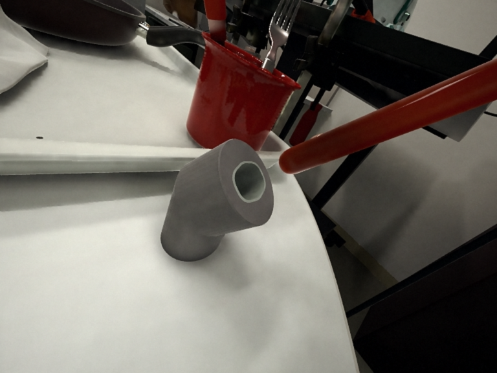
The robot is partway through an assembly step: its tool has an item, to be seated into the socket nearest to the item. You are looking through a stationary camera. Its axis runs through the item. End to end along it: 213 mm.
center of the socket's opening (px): [251, 180]
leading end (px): [281, 165]
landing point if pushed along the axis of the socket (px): [252, 176]
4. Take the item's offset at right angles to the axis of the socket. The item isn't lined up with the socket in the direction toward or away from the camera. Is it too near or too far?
Too far
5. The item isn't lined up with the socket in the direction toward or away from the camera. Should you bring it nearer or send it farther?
Nearer
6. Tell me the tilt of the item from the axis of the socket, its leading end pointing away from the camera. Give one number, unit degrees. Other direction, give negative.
1
